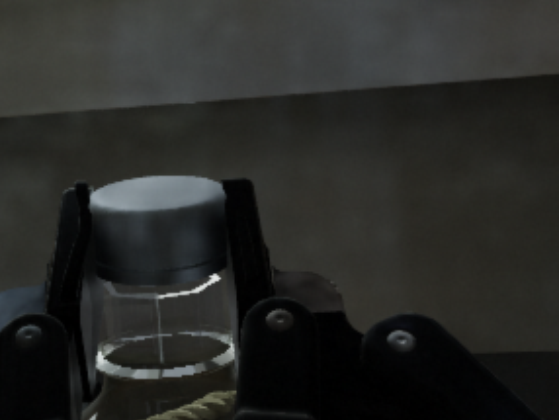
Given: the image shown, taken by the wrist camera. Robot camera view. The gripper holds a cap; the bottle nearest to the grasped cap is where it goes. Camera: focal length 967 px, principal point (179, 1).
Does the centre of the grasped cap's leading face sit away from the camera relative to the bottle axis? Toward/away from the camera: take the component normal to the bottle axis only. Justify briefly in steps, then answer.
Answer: Lower end at (161, 260), bottle at (161, 281)
Gap along the axis ≈ 3.1 mm
Pushed straight on, it lands at (162, 276)
Its miss has a component of 4.7 px away from the camera
Scale that way ≈ 1.37 px/mm
Offset = 4.7 / 1.37 = 3.4 mm
=> Yes

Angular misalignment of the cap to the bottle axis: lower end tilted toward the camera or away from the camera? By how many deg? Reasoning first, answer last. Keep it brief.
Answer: If it were straight, the cap would be seen about 76° from end-on
It's seen about 71° from end-on
Its rear end leans 76 - 71 = 5° toward the camera, so its lower end points away from the camera
=> Away, 5°

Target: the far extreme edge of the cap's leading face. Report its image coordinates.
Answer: (159, 238)

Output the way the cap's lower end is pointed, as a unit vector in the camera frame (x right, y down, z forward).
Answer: [0.06, 1.00, 0.07]

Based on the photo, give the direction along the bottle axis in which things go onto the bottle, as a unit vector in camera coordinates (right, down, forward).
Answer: [0.08, 1.00, -0.01]
